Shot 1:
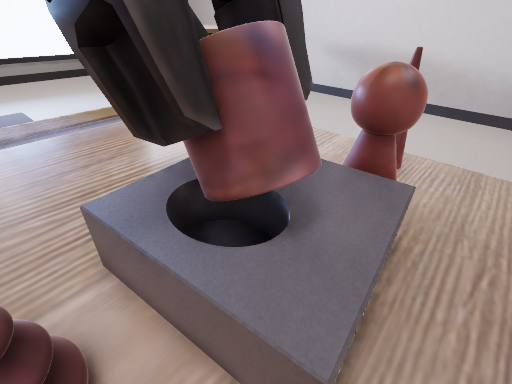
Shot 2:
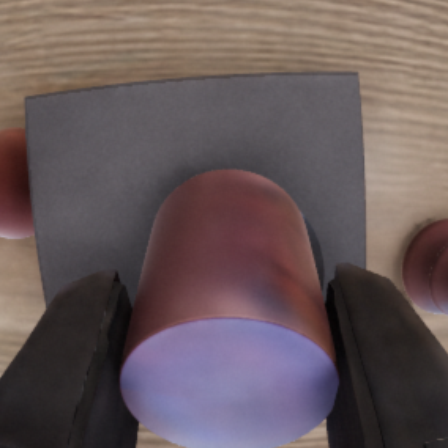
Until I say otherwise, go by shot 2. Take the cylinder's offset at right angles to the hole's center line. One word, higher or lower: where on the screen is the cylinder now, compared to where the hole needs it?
higher
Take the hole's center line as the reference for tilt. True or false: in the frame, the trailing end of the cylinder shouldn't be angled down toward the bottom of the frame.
True
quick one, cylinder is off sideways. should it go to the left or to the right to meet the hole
to the right
